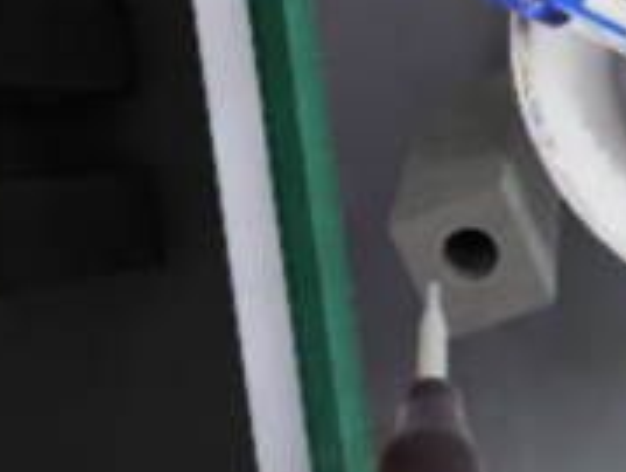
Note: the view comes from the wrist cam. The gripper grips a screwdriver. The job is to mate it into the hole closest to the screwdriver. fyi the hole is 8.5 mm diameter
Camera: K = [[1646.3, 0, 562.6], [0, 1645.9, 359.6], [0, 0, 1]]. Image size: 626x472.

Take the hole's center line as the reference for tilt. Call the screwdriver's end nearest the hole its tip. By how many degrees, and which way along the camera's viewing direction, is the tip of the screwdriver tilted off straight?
1.5° away from the camera
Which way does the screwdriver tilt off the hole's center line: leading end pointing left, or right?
left
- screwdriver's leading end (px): (433, 283)
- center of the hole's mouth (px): (470, 254)
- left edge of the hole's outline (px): (441, 248)
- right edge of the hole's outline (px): (498, 260)
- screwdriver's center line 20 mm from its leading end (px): (432, 346)
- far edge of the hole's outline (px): (464, 280)
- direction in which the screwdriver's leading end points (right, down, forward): [-0.06, -0.45, 0.89]
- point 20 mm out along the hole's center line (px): (458, 314)
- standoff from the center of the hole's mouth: 11.0 mm
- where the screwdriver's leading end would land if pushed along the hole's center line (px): (440, 251)
